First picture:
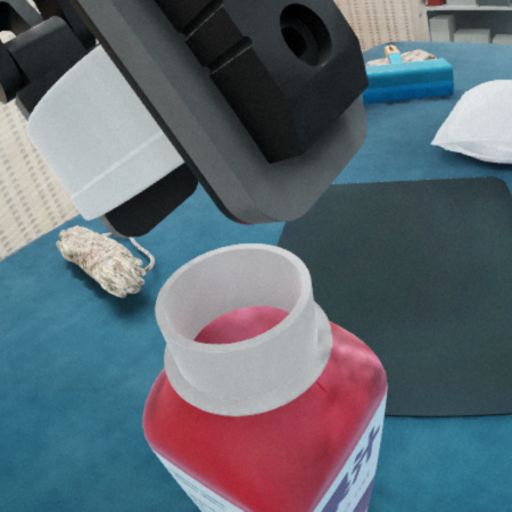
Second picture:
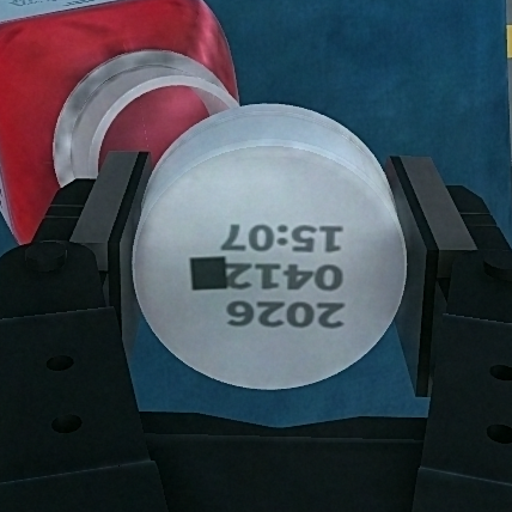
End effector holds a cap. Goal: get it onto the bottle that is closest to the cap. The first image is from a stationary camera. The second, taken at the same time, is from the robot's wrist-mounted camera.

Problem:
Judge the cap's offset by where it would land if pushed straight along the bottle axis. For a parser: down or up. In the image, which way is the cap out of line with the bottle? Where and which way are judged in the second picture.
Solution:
down
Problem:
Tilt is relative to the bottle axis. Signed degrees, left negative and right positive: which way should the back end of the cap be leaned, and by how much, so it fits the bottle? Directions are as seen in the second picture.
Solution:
+22°
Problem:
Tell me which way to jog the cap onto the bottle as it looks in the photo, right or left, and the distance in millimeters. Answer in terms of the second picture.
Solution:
Left, 4.2 millimeters
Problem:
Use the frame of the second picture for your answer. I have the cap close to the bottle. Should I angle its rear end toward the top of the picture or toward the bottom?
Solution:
Top
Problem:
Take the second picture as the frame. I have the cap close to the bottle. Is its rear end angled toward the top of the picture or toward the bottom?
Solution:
Bottom
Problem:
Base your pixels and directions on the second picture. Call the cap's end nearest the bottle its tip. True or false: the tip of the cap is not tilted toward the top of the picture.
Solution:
False
